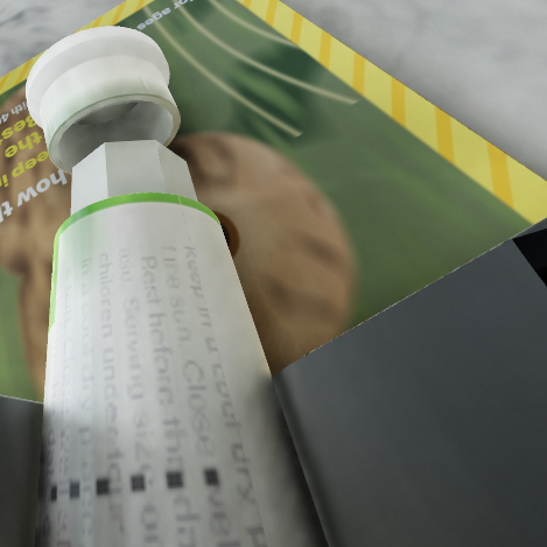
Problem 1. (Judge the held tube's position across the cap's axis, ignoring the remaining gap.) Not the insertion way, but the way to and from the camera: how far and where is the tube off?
2 mm too far from the camera
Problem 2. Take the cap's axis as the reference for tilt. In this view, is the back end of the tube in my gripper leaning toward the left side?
Yes
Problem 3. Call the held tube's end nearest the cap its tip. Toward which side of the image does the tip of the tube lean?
Right
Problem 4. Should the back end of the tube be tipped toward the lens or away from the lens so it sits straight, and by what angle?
Away from the lens, 13°
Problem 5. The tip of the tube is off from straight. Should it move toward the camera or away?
toward
